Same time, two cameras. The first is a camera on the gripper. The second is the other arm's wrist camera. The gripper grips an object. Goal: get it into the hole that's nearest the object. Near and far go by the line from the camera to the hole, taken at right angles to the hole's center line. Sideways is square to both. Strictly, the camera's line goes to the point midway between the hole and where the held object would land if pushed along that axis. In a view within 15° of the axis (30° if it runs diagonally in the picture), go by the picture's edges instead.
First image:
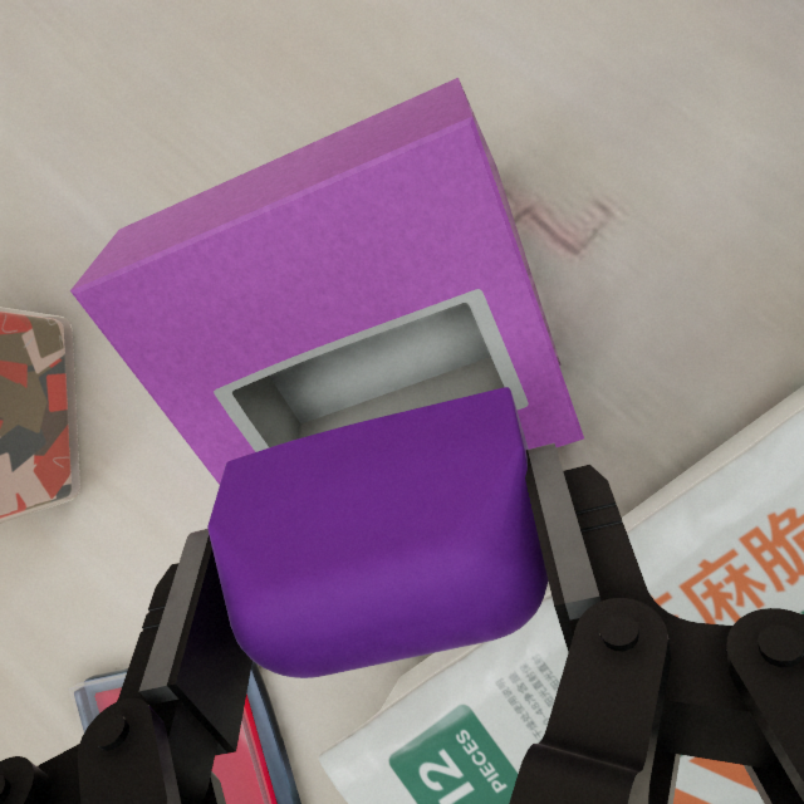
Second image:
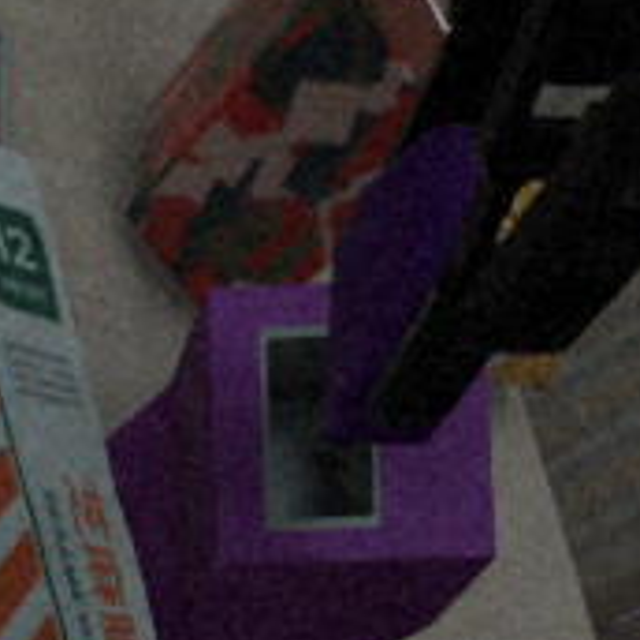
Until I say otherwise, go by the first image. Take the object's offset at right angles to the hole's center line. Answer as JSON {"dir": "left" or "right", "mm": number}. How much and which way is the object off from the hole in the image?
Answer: {"dir": "right", "mm": 3.6}
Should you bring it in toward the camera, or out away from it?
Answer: Out away from it
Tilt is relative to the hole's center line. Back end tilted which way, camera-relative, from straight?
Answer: Away from the camera.
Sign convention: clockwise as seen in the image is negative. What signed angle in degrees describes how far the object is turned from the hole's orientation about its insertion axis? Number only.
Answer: -5
